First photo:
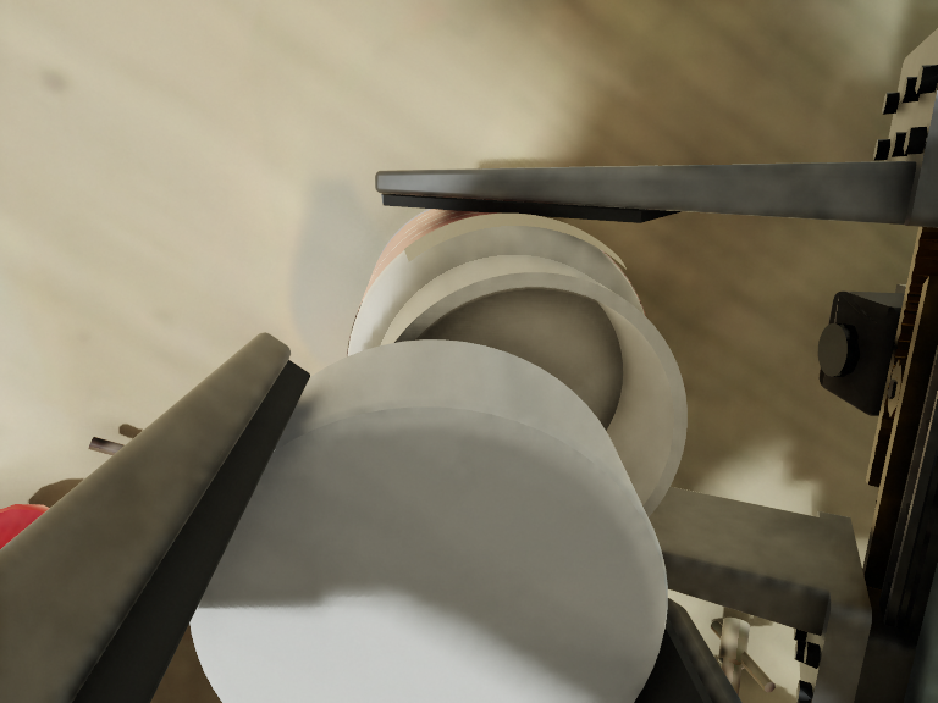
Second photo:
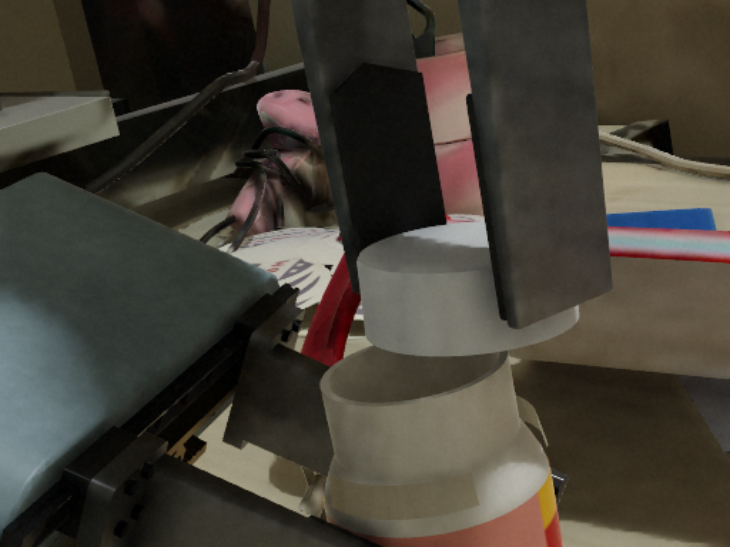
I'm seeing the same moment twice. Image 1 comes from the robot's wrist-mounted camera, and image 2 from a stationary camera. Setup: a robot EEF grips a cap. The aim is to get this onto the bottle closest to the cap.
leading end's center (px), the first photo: (434, 523)
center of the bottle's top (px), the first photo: (528, 435)
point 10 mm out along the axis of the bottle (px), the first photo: (542, 464)
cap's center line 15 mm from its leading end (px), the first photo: (430, 597)
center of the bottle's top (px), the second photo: (413, 365)
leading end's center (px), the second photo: (471, 322)
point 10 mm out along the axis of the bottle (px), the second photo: (405, 327)
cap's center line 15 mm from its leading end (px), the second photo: (465, 263)
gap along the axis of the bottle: 6.3 mm
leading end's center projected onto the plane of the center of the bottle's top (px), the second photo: (476, 346)
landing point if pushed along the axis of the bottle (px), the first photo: (433, 501)
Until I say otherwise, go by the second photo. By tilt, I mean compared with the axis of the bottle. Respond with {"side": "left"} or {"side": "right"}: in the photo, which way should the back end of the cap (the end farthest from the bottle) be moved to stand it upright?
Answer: {"side": "left"}
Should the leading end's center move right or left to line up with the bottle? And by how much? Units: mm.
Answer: left, 16.1 mm
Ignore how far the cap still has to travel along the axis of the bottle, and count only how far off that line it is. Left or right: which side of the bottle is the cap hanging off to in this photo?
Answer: right
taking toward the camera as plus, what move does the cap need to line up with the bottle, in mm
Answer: +5.1 mm
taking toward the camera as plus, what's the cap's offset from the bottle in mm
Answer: -5.1 mm
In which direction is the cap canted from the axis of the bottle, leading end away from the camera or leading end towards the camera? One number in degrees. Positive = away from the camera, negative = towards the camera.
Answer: -2.2
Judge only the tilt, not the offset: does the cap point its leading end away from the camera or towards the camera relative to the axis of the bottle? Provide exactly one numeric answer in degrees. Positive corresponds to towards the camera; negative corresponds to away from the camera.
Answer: 2.2
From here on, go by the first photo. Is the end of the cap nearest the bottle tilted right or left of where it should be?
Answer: right
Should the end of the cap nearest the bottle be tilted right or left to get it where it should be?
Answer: left
